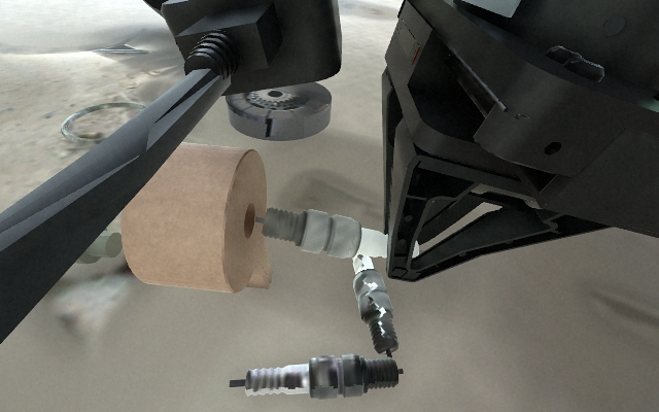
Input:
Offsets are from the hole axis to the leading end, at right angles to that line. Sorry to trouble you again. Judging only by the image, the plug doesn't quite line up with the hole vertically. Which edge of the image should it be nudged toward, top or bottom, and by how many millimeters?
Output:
Bottom, 0.9 mm
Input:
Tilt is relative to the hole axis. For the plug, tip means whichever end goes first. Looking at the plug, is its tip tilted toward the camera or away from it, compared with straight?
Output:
toward
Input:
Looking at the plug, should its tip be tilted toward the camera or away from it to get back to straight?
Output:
away
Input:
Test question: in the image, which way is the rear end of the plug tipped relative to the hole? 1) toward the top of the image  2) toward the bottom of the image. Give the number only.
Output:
2
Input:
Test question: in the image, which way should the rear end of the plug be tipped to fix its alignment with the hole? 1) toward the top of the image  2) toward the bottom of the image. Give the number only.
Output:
1
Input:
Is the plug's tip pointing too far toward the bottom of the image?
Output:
No
